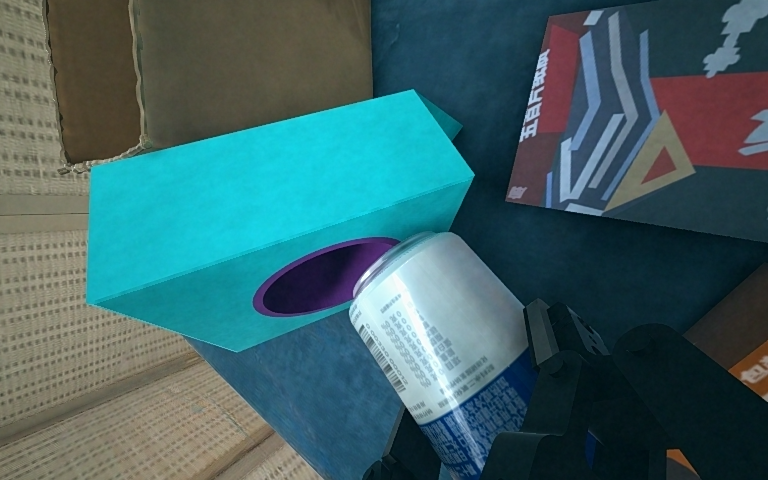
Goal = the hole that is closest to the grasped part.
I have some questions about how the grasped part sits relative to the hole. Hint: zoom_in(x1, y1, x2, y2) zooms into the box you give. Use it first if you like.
zoom_in(150, 10, 620, 480)
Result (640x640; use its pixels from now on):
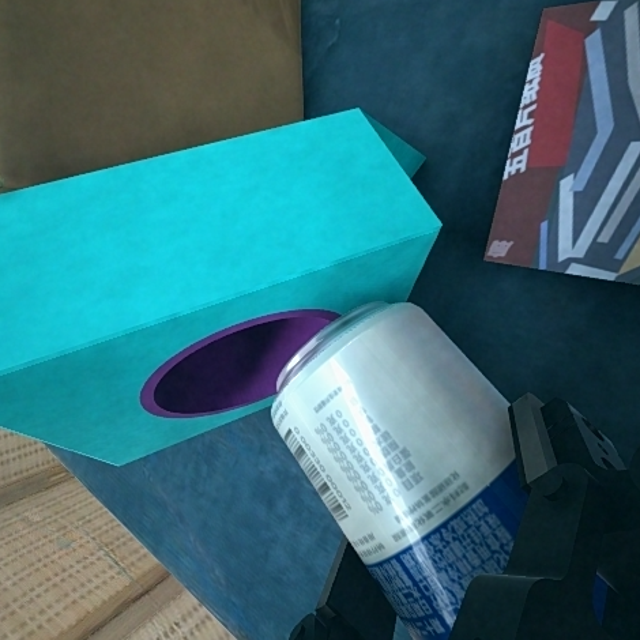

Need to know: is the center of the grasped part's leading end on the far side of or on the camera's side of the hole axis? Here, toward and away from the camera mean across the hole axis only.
Camera's side

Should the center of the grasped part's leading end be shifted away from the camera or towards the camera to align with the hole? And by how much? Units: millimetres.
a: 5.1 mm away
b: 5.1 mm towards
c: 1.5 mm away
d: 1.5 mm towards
a

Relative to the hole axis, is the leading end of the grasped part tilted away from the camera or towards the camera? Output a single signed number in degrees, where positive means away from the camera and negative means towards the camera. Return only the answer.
-2.1

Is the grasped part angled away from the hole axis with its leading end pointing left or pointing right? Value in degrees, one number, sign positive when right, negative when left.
-12.4

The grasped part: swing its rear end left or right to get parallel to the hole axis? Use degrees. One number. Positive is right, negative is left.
-12.4

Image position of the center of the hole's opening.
(253, 370)

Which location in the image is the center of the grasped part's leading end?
(333, 347)

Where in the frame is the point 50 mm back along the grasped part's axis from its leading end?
(428, 469)

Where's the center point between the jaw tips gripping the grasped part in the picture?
(452, 485)

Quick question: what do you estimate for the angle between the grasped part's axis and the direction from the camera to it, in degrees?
74.5°

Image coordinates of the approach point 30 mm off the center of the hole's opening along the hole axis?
(282, 449)

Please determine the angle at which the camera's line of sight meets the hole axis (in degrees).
69.2°

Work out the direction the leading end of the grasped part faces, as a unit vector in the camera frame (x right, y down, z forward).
[-0.58, -0.73, 0.35]

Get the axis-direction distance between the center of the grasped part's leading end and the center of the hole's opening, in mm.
5.7 mm

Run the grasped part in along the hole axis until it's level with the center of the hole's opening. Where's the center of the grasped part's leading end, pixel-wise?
(326, 333)

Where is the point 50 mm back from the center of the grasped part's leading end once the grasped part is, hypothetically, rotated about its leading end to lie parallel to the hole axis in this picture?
(400, 487)

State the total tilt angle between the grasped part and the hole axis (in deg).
12.5°
